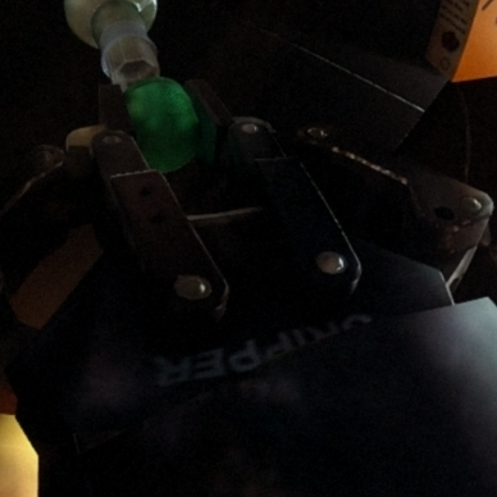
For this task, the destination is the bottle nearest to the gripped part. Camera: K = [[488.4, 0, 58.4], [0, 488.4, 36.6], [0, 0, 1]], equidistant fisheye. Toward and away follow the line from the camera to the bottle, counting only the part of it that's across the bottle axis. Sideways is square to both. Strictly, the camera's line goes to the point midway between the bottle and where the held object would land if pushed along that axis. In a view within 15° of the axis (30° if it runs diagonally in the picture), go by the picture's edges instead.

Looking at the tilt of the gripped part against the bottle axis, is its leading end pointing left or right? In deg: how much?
right, 0.7 deg
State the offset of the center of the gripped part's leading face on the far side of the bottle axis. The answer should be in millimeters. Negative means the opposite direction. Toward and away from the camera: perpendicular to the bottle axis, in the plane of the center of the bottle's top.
-5.9
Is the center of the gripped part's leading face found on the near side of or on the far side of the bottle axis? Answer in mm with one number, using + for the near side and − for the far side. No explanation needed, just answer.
5.9
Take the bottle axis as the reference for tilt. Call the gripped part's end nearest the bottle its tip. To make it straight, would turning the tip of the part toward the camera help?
Yes
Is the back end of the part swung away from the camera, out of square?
No
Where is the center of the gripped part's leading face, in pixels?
(152, 107)
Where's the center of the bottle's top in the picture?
(136, 78)
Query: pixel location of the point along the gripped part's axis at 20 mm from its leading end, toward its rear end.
(164, 142)
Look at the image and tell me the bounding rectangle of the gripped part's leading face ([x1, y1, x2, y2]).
[116, 76, 187, 135]
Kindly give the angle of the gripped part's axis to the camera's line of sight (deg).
36.2 deg
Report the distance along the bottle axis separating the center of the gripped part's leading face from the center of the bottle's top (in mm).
27.3 mm
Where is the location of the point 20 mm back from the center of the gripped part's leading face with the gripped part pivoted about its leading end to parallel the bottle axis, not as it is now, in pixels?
(165, 145)
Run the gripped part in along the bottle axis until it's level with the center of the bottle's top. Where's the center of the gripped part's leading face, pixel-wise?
(137, 65)
